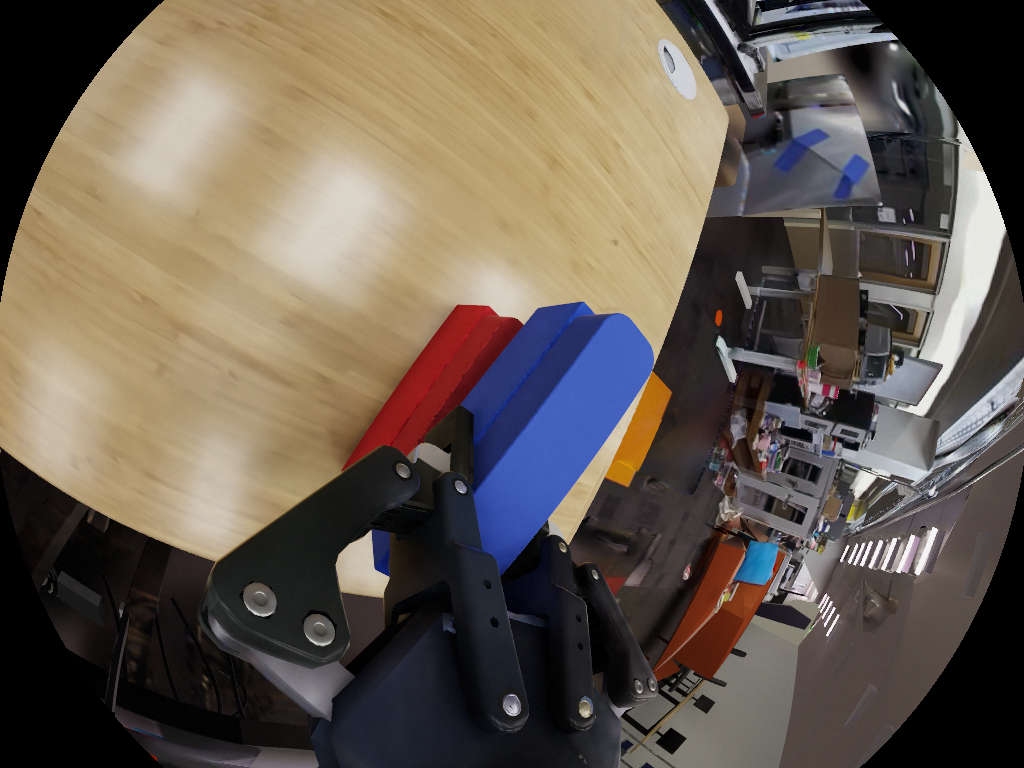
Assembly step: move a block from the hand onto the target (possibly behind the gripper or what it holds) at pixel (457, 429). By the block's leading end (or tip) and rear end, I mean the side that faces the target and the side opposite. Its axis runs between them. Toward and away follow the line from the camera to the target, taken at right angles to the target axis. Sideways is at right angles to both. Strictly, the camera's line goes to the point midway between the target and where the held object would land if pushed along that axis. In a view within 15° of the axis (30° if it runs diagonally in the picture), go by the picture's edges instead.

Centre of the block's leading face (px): [478, 434]
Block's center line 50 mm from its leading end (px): [523, 472]
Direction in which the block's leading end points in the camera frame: [-0.38, -0.12, 0.92]
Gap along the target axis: 12.7 mm
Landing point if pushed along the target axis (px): [465, 425]
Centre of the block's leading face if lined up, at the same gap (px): [469, 438]
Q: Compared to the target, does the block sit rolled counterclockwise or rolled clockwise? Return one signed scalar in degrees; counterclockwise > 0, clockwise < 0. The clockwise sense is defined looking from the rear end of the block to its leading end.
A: -2
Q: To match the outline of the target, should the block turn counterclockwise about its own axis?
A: Yes
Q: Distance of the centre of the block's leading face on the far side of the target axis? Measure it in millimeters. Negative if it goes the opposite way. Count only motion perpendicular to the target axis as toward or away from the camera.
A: 2.7
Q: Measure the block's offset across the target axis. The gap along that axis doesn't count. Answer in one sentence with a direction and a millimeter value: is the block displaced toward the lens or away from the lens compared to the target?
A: It is displaced 2.7 mm away from the lens.
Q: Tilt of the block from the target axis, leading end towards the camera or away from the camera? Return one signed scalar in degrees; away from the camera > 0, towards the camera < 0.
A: 13
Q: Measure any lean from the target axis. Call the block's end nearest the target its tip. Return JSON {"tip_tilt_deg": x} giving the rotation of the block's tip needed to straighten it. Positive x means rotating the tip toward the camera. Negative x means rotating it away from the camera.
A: {"tip_tilt_deg": 13}
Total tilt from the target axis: 14°
